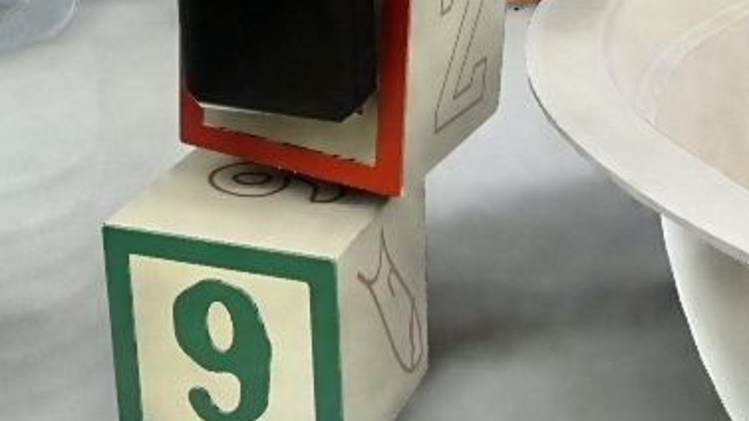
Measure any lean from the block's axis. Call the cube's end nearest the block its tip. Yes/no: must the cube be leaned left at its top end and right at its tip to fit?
yes
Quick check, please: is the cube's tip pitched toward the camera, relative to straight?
No
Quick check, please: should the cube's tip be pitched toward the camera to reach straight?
Yes
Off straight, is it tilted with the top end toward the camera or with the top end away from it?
Top toward
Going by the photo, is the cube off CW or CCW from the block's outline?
It's off 5.2° CW.
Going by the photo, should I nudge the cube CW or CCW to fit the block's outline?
Nudge it 5.2° CCW.
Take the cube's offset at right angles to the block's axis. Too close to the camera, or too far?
Too far.
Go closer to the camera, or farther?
Closer.
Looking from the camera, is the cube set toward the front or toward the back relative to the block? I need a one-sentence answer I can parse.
It is set toward the back.
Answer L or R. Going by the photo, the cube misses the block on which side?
R
